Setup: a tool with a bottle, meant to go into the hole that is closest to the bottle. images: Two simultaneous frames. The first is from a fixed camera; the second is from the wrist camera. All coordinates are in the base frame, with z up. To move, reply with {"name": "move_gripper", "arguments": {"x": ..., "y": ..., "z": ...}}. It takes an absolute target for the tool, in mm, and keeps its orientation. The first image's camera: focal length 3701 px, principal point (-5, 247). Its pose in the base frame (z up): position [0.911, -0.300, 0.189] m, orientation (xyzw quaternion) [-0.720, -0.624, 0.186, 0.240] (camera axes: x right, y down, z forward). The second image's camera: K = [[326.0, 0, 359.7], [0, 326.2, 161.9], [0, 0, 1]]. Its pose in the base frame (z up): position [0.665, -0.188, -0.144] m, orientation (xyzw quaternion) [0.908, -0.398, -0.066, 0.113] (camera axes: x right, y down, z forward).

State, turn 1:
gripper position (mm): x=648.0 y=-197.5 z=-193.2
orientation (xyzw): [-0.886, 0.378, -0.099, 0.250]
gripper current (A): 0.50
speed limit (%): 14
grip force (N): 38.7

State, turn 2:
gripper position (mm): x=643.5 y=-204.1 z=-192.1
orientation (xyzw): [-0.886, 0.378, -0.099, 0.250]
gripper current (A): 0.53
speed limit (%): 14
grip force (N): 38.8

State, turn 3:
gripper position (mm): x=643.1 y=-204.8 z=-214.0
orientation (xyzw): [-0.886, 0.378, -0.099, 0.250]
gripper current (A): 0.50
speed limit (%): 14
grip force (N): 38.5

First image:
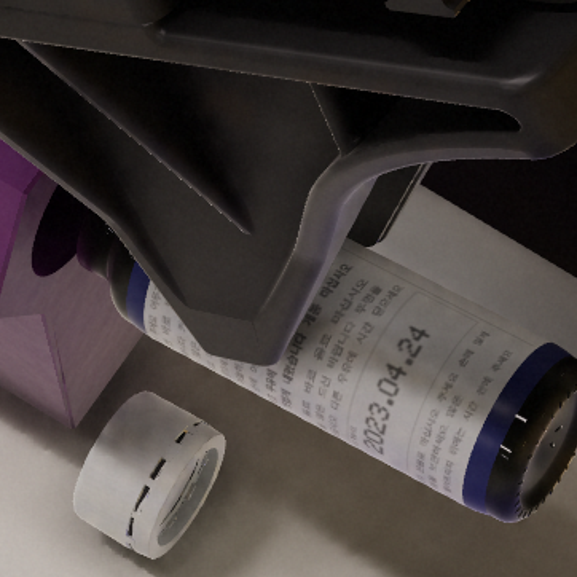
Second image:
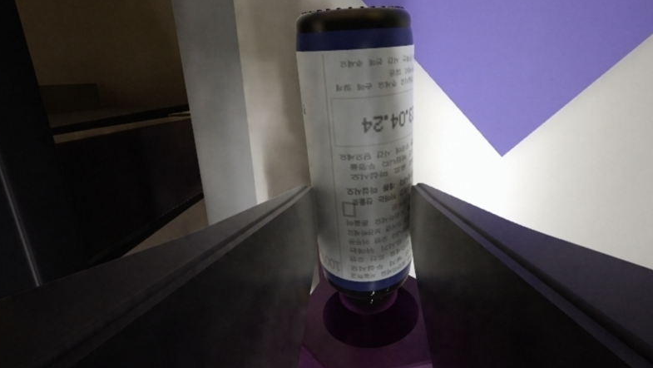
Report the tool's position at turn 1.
x=648.0 y=-197.5 z=-193.2

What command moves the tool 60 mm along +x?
{"name": "move_gripper", "arguments": {"x": 703.1, "y": -204.8, "z": -214.0}}

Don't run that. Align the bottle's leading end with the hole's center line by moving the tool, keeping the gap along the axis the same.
{"name": "move_gripper", "arguments": {"x": 643.4, "y": -205.1, "z": -211.7}}

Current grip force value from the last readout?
38.5 N
